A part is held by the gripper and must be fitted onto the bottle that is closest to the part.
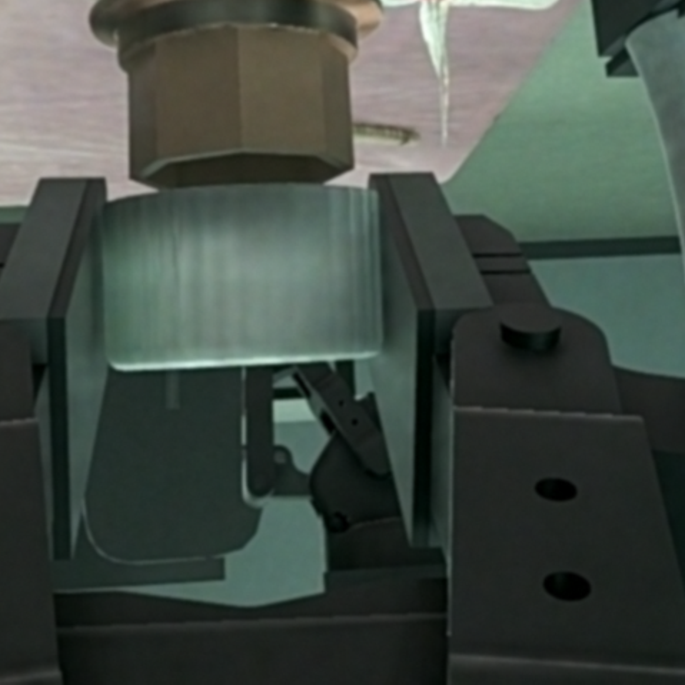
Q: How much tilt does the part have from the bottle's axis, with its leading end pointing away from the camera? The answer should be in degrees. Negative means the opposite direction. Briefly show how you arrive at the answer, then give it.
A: Leading end at [241, 199]
10 mm back along its center line: [244, 298]
If it were straight, that would be at [245, 297]
The difference has a component of 1.1 px further from the camera
At about 1.26 px/mm, that's 1.1 / 1.26 = 0.9 mm
Its tail end leans asin(0.9 / 10) = 5° that way, so its leading end points nearer to the camera
=> -5
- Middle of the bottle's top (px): [243, 174]
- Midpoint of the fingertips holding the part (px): [239, 284]
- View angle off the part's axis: 84°
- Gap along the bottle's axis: 2.7 mm
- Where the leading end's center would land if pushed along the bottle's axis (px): [241, 174]
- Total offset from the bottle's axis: 0.2 mm
